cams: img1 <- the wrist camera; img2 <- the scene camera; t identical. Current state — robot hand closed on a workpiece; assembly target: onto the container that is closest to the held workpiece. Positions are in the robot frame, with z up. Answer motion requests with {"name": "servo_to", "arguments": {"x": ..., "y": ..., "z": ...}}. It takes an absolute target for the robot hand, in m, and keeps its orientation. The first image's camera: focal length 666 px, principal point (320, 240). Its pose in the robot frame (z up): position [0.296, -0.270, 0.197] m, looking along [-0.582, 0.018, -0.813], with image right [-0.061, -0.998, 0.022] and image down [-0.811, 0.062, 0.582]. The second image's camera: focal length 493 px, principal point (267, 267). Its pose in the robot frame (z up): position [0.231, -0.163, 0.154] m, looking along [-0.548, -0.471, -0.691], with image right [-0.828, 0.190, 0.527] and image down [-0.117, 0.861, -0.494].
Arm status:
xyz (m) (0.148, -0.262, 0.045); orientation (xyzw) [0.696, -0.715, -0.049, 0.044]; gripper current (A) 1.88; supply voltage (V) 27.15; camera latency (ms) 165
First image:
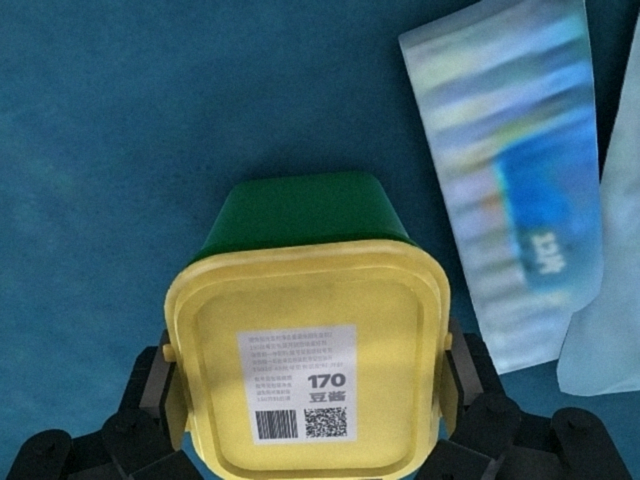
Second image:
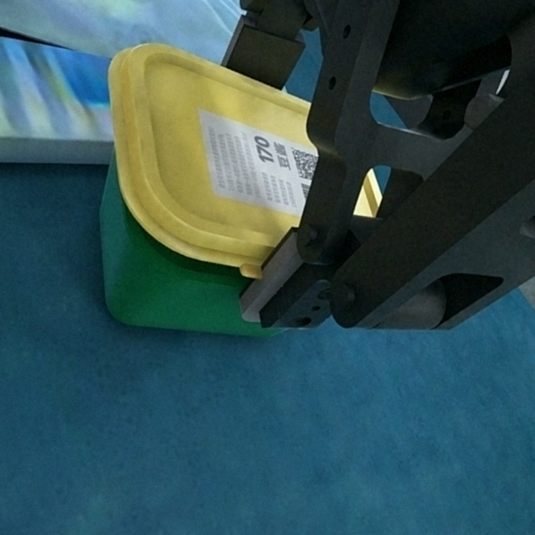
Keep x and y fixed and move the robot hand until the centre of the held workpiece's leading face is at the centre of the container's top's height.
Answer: {"name": "servo_to", "arguments": {"x": 0.148, "y": -0.262, "z": 0.034}}
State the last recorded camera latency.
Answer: 165 ms
